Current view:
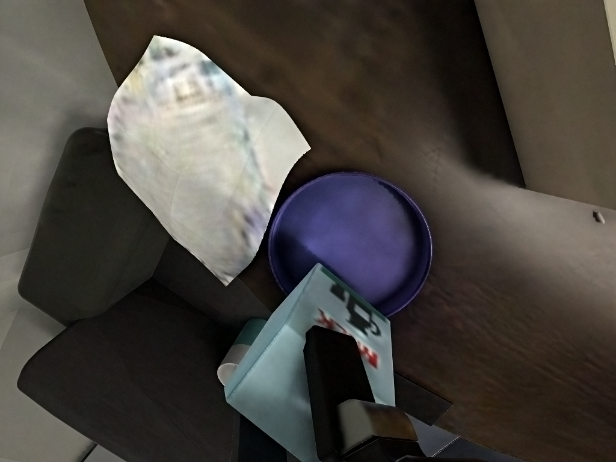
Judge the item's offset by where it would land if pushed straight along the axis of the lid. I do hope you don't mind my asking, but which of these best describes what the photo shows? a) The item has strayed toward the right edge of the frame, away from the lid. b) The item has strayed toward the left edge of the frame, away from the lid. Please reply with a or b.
b

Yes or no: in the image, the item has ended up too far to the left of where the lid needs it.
Yes

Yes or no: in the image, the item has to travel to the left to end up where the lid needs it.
No

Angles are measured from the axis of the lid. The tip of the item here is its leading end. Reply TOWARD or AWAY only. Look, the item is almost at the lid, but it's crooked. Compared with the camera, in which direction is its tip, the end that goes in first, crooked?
TOWARD

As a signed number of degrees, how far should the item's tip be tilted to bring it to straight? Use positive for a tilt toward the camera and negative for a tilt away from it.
-2°

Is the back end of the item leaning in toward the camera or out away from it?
away

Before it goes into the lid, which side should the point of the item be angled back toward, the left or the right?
It should be angled back toward the left.

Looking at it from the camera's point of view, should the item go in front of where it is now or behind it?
front
